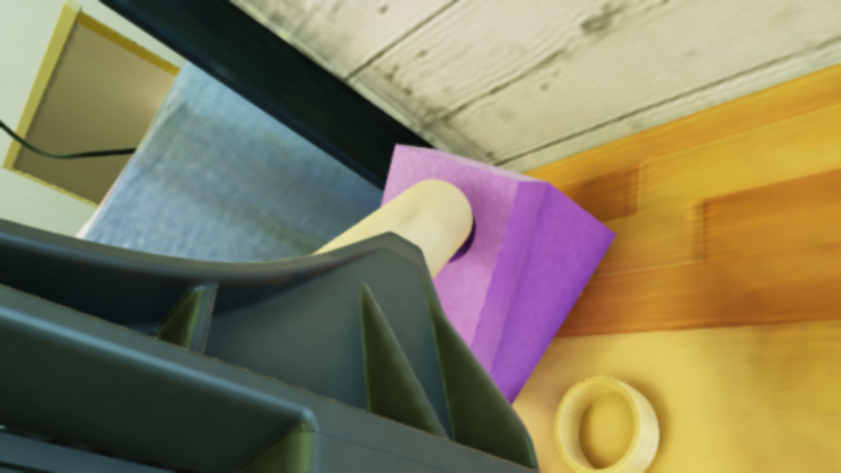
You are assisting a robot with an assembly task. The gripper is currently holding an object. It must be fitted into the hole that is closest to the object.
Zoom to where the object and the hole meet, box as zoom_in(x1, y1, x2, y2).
zoom_in(370, 130, 560, 320)
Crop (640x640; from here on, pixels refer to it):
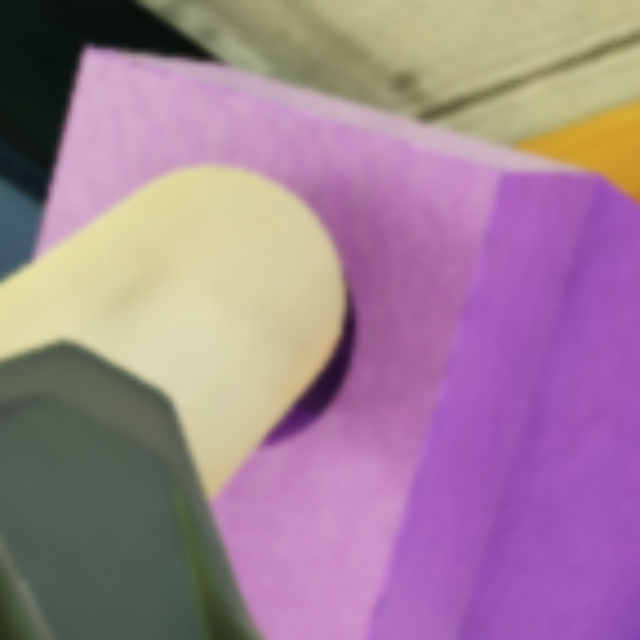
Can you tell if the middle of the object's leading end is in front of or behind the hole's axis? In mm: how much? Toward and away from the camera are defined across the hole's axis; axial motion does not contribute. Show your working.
Leading end at (222, 288), hole at (237, 324)
Gap along the axis ≈ 9.7 mm
Pushed straight in, it lands at (258, 284)
Its miss has a component of 25.8 px toward the viewer
Scale that way ≈ 7.6 px/mm
Offset = 25.8 / 7.6 = 3.4 mm
Final answer: in front, 3.4 mm
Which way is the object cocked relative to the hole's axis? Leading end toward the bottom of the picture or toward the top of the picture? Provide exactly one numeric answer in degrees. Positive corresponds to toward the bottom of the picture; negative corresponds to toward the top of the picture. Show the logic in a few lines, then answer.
Leading end at (222, 288)
20 mm back along its center line: (161, 343)
If it were straight, that would be at (140, 297)
The difference has a component of 48.0 px toward the bottom of the picture
At about 9.45 px/mm, that's 48.0 / 9.45 = 5.1 mm
Its rear end leans asin(5.1 / 20) = 15° that way, so its leading end points toward the top of the picture
Final answer: -15
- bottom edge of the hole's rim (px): (253, 449)
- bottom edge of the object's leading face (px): (250, 407)
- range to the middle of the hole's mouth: 22.9 cm
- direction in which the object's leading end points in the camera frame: [0.35, -0.32, 0.88]
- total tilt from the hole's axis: 15 deg
